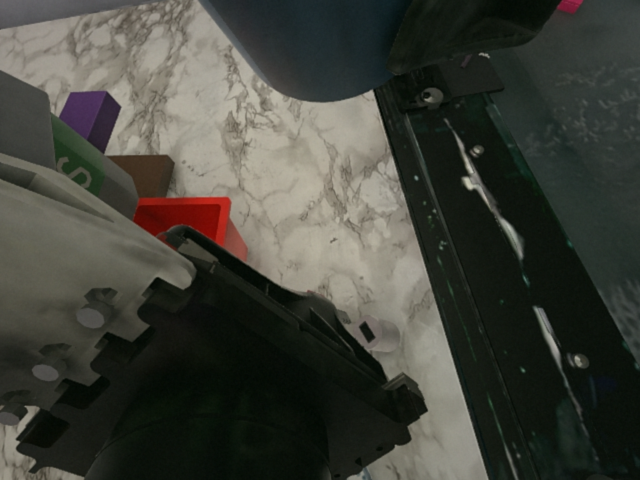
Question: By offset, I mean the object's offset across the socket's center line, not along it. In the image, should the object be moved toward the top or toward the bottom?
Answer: Bottom
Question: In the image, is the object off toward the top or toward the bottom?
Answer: Top
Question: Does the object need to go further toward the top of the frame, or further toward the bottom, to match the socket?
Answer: Further toward the bottom
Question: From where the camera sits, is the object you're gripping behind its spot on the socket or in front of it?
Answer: In front
